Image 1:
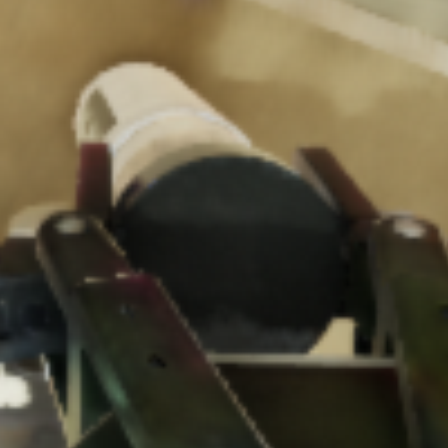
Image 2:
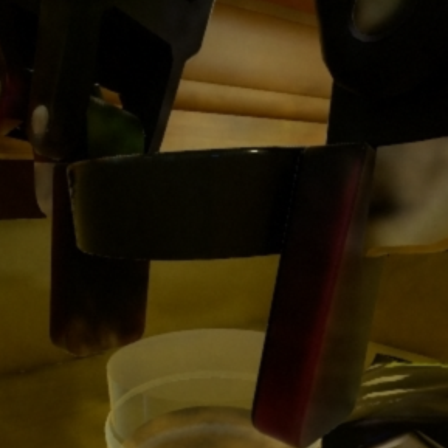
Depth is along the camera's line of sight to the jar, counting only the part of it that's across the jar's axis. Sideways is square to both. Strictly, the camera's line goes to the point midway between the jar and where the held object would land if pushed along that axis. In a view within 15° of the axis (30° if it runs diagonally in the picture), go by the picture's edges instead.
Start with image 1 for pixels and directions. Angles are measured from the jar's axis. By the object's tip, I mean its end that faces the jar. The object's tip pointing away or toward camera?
away
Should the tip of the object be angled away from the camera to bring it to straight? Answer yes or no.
no
